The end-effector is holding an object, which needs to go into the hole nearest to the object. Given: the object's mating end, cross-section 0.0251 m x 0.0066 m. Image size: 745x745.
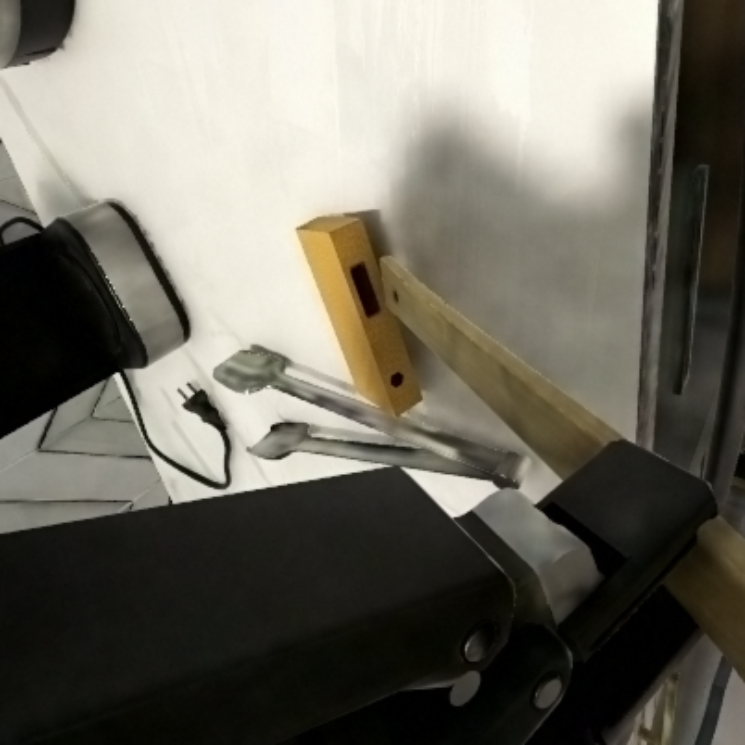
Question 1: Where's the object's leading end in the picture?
(388, 280)

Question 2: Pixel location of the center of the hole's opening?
(365, 290)

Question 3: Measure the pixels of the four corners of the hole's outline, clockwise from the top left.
(349, 269), (363, 262), (380, 310), (366, 317)

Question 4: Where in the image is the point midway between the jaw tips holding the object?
(676, 514)

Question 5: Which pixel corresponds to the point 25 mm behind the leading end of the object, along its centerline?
(405, 295)

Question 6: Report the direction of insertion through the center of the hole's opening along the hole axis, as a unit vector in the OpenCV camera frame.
[-0.53, -0.11, 0.84]

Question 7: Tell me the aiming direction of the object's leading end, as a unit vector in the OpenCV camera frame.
[-0.33, -0.25, 0.91]

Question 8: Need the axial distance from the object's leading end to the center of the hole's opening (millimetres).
12.5 mm

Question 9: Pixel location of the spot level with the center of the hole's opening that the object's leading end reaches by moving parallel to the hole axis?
(375, 277)

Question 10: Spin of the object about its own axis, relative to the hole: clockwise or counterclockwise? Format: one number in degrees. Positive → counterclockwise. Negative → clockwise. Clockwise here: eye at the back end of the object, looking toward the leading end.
-9.5

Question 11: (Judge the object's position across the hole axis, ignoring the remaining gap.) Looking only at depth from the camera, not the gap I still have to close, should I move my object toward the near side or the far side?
Toward the near side.

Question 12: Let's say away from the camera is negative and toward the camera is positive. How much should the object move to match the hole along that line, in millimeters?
+3.8 mm

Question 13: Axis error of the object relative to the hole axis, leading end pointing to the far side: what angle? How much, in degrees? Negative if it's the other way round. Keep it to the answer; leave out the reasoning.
9.6

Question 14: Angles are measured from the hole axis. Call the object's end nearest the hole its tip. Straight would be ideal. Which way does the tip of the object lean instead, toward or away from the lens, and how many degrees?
Away from the lens, 9.6°

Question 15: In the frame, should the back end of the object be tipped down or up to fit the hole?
up

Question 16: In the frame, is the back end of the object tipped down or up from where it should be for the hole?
down
